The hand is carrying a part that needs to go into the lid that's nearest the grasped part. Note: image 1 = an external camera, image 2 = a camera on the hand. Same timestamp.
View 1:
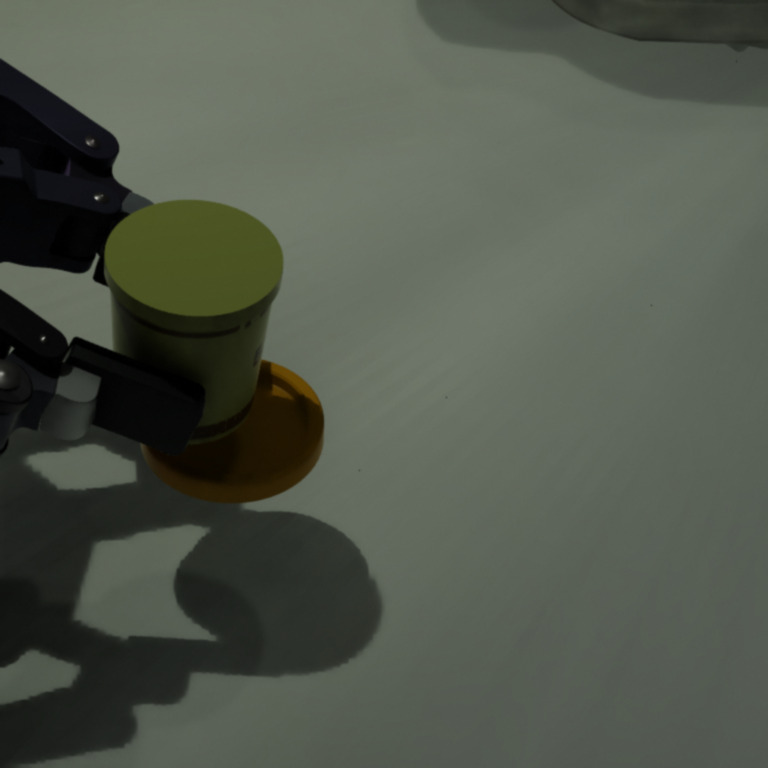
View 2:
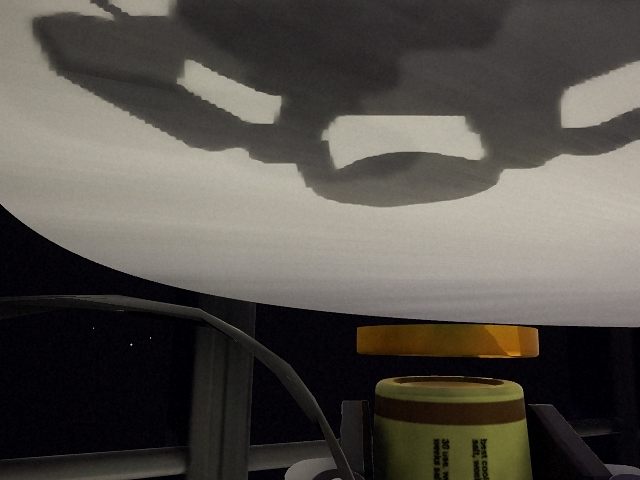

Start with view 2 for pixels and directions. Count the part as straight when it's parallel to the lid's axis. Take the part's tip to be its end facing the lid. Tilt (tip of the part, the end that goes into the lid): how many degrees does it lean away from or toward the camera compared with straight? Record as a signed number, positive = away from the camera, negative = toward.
-4°
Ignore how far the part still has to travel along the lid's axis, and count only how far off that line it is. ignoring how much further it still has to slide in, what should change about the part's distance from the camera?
make it farther
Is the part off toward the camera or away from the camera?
toward the camera
